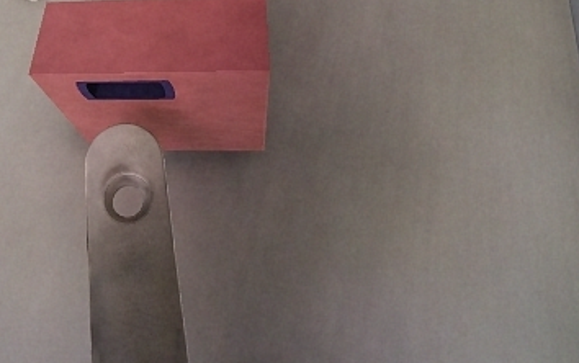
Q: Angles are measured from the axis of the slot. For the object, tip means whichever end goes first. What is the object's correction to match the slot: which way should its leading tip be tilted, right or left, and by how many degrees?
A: Right, 11 degrees
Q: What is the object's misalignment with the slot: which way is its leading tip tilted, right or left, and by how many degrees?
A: Left, 11 degrees
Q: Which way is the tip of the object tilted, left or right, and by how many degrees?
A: Left, 11 degrees
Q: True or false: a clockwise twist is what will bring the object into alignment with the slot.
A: False
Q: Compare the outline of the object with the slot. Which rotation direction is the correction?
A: Counterclockwise
